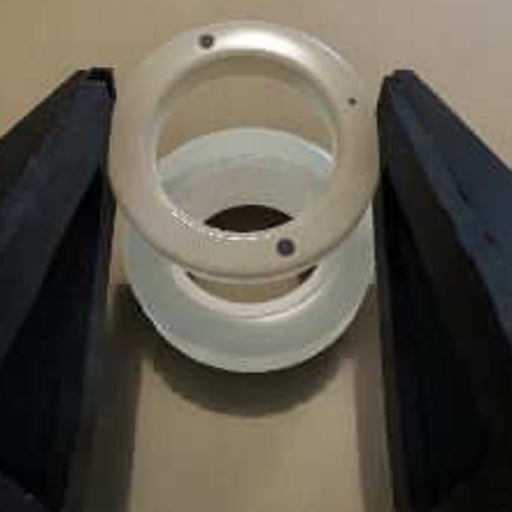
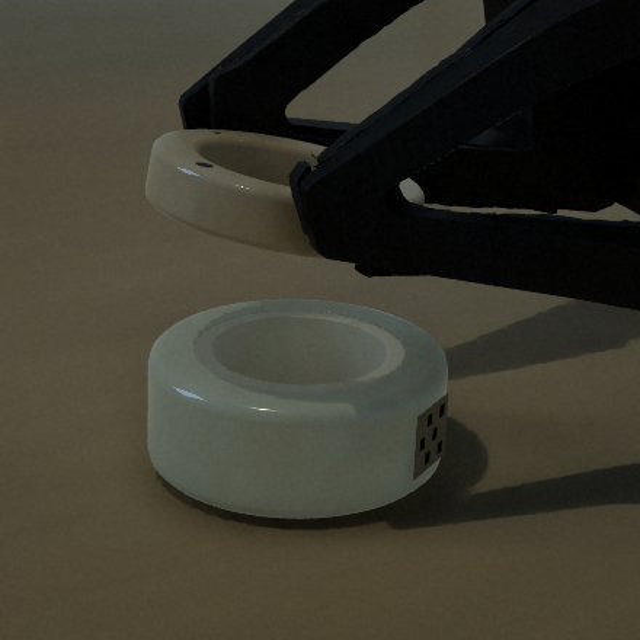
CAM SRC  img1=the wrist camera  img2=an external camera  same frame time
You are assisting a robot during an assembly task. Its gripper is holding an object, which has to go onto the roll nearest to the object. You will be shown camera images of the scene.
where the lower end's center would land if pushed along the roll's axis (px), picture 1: (247, 212)
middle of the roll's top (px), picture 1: (249, 232)
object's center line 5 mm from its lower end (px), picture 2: (288, 186)
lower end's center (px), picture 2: (281, 219)
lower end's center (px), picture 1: (244, 157)

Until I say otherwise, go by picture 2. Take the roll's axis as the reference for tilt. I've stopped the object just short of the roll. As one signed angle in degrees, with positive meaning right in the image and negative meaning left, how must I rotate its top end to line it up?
-9°

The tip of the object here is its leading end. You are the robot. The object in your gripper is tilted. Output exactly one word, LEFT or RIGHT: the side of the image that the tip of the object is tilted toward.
LEFT

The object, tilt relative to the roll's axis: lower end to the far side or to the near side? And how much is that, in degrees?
4° to the near side

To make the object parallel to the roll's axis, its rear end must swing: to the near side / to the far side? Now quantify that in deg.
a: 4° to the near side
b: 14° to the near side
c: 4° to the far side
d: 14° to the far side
a
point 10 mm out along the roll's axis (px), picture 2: (303, 285)
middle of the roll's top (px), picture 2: (300, 348)

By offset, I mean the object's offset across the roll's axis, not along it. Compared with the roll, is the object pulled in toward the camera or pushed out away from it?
Pulled in

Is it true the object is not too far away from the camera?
Yes
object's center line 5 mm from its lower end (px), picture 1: (243, 146)
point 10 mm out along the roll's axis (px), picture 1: (247, 209)
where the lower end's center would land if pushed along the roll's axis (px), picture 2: (276, 352)
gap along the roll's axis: 21 mm
